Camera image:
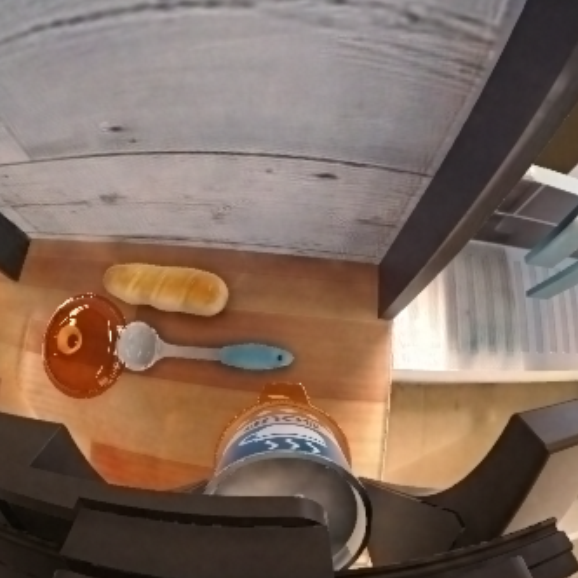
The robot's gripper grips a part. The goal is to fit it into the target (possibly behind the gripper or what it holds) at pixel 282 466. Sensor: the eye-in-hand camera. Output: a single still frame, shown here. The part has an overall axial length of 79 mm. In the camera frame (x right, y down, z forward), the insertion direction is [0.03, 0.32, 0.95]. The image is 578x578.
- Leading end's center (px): (282, 458)
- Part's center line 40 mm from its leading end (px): (283, 487)
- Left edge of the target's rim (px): (216, 464)
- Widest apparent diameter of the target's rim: 132 px
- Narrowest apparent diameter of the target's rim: 124 px
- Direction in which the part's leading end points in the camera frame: [0.02, 0.11, 0.99]
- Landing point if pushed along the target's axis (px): (282, 456)
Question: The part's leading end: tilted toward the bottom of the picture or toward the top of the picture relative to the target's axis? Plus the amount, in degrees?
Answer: Up, 12°
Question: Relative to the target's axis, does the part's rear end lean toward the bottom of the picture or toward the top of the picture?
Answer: Down
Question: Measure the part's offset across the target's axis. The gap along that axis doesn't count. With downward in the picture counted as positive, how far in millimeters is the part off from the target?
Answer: -6 mm
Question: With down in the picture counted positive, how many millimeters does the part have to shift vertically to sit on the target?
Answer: 6 mm
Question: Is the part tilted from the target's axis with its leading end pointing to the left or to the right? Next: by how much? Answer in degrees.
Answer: 0°
